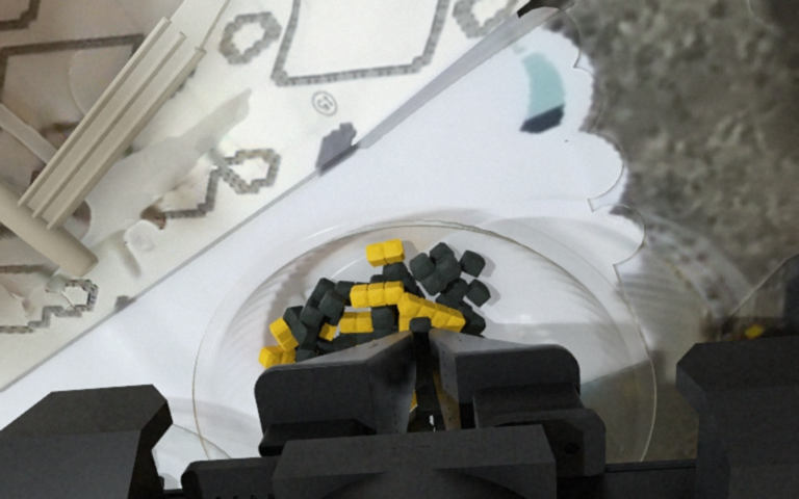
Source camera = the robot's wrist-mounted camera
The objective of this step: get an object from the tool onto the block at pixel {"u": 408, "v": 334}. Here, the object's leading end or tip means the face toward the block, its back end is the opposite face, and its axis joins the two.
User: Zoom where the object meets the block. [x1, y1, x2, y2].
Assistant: [390, 280, 500, 390]
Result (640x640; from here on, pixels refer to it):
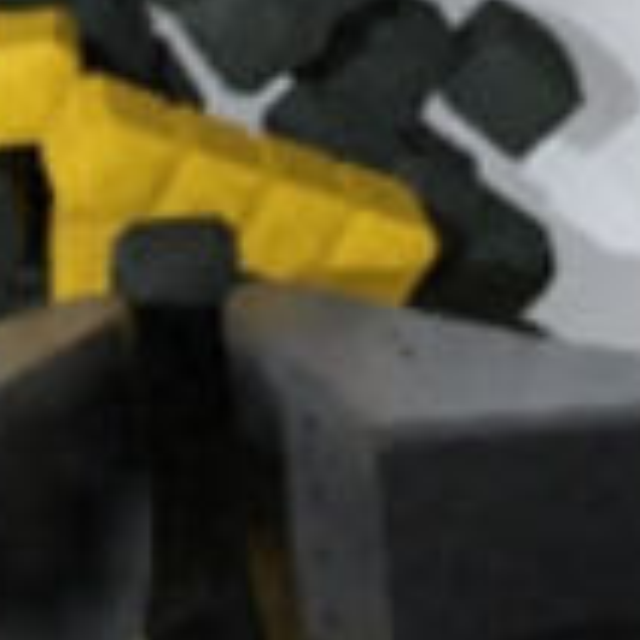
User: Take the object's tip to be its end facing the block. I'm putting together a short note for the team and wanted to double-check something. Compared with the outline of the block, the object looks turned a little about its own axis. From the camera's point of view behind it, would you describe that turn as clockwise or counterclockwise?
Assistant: Counterclockwise
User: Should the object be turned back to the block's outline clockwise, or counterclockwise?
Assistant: clockwise
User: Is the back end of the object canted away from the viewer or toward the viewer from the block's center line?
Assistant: Toward
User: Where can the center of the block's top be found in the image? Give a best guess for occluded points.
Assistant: (106, 319)
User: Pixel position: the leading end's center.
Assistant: (192, 378)
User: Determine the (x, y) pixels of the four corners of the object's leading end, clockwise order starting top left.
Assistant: (109, 223), (235, 210), (273, 529), (150, 541)
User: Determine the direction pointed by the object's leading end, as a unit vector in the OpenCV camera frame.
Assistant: [0.05, -0.21, 0.98]
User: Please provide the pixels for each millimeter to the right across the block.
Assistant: 14.2
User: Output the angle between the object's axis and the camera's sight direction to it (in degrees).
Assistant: 23
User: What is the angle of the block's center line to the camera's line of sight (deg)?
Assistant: 32
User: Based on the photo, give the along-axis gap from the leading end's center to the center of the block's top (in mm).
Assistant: 7.9
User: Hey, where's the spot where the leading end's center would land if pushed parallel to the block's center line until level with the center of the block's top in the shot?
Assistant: (191, 315)
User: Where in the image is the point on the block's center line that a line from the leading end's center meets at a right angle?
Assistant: (104, 382)
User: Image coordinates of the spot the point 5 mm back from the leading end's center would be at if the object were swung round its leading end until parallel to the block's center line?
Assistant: (192, 420)
